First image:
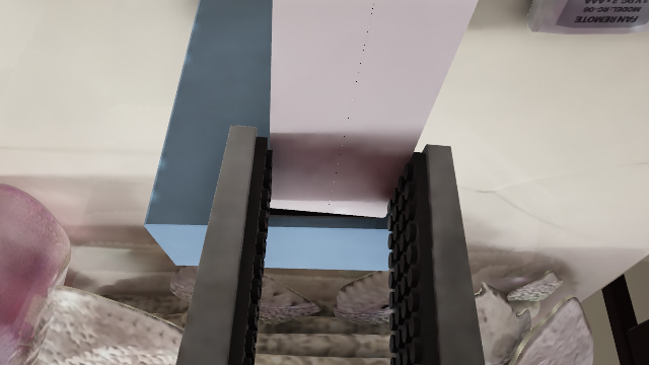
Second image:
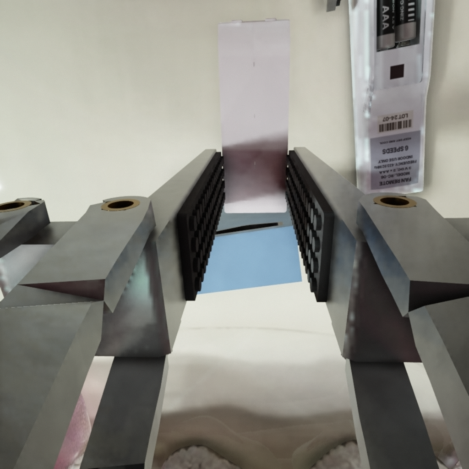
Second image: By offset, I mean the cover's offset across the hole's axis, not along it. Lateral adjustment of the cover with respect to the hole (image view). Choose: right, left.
Left
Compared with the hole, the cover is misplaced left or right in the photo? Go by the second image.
Right
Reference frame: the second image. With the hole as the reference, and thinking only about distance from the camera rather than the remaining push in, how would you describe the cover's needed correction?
Further from the camera
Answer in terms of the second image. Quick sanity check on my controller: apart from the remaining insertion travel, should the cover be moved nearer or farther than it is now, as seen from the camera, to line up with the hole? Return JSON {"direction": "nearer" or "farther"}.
{"direction": "farther"}
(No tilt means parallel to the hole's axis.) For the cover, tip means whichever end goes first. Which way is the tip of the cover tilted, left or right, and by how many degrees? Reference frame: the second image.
Left, 9 degrees
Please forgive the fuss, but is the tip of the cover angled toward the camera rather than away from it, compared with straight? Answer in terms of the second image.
Yes
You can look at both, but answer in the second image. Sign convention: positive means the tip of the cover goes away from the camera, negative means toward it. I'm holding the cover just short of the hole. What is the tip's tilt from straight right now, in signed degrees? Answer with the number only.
-4
